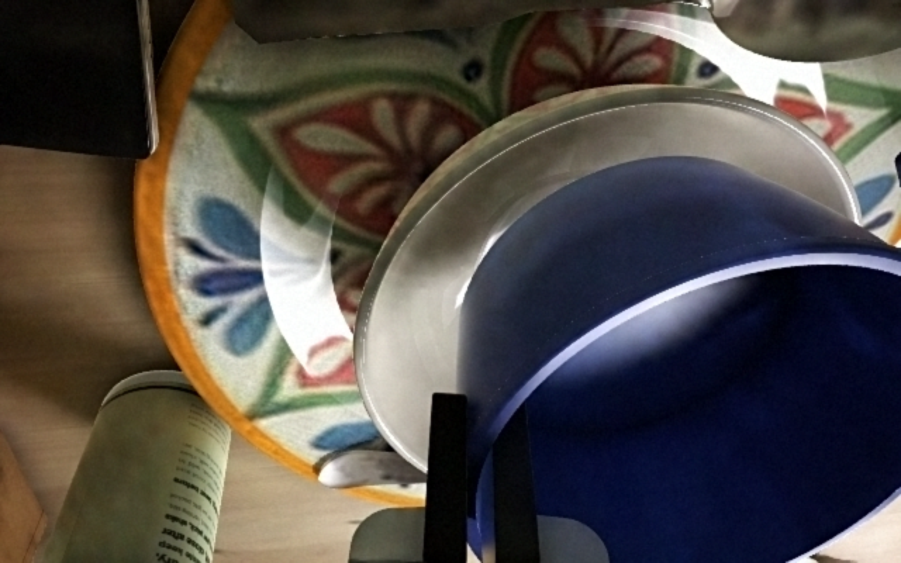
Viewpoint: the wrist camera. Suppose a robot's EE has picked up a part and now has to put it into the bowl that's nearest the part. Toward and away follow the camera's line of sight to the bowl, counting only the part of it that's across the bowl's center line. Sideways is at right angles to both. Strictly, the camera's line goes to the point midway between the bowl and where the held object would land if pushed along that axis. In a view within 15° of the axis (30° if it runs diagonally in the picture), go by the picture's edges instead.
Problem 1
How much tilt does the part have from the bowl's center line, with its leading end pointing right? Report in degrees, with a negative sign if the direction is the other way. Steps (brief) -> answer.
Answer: Leading end at (628, 314)
50 mm back along its center line: (716, 466)
If it were straight, that would be at (720, 463)
The difference has a component of 4.8 px left
At about 4.97 px/mm, that's 4.8 / 4.97 = 1.0 mm
Its tail end leans asin(1.0 / 50) = 1° that way, so its leading end points right
Answer: +1

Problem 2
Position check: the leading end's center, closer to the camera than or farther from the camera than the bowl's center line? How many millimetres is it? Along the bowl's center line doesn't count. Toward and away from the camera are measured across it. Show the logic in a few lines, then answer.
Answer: Leading end at (628, 314), bowl at (609, 341)
Gap along the axis ≈ 2.7 mm
Pushed straight in, it lands at (625, 307)
Its miss has a component of 22.5 px closer to the camera
Scale that way ≈ 2.57 px/mm
Offset = 22.5 / 2.57 = 8.8 mm
Answer: Closer, 8.8 mm

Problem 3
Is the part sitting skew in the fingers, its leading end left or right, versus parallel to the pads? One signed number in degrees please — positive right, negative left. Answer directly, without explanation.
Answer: -10

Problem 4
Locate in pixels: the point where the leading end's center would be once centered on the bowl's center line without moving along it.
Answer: (613, 347)

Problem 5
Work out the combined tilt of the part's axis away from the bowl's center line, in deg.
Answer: 1 deg
